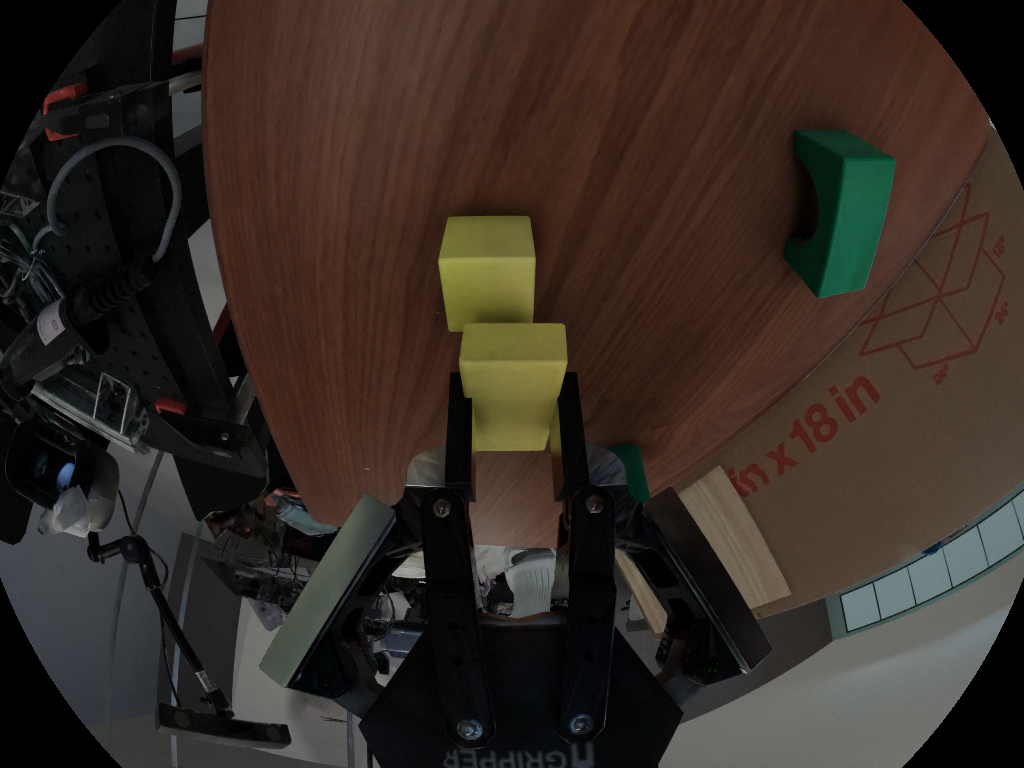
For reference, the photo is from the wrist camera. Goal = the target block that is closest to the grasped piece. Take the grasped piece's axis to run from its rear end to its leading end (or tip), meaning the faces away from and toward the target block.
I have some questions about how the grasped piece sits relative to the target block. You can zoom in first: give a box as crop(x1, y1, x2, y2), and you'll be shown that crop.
crop(410, 240, 660, 490)
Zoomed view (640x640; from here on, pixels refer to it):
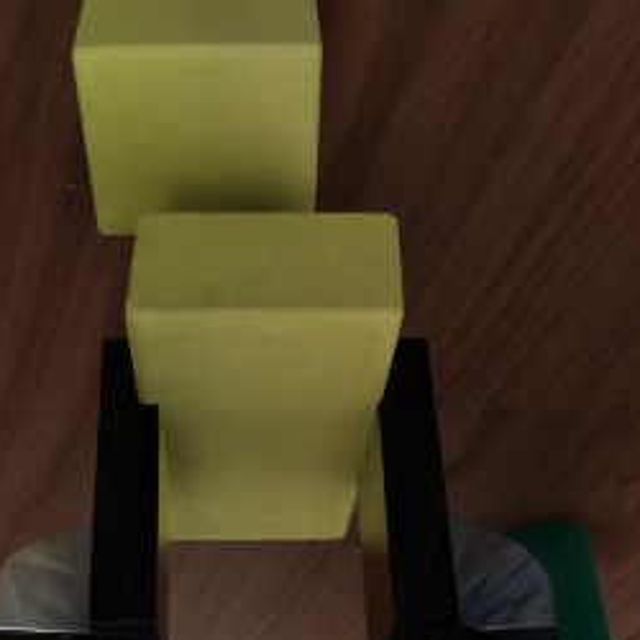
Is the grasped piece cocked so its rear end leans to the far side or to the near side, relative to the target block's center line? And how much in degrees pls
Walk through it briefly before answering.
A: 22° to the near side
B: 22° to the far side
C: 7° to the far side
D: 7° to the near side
If it were straight, the grasped piece would be seen about 50° from end-on
It's seen about 57° from end-on
Its rear end leans 57 - 50 = 7° to the far side, so its leading end points to the near side
=> C
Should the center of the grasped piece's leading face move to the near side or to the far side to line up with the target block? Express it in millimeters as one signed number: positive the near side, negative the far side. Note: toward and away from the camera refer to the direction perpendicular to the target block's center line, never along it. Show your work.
Leading end at [261, 356], target block at [201, 149]
Gap along the axis ≈ 9.0 mm
Pushed straight on, it lands at [259, 307]
Its miss has a component of 158.0 px to the far side
Scale that way ≈ 5.6 px/mm
Offset = 158.0 / 5.6 = 28.2 mm
=> 28.2
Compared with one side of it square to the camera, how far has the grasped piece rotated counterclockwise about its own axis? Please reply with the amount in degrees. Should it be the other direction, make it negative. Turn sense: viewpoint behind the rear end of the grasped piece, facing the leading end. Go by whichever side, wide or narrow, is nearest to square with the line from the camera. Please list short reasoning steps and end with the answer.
Across its leading end, its midline runs from [154, 357] to [366, 356]
Square to the camera, that would run from [155, 359] to [367, 353]
So it's rolled about 2° clockwise
=> -2
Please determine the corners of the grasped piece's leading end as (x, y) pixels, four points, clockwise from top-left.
[137, 207], [397, 208], [344, 457], [167, 458]
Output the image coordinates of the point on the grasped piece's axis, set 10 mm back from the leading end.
[262, 421]
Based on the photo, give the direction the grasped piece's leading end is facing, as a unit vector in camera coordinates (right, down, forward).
[-0.02, -0.85, 0.53]
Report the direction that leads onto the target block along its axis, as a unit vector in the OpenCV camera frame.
[-0.03, -0.78, 0.63]
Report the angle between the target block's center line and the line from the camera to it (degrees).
38
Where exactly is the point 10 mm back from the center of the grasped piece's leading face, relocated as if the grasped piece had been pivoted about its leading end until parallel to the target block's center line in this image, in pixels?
[263, 416]
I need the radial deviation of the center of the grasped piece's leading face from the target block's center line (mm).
29.2
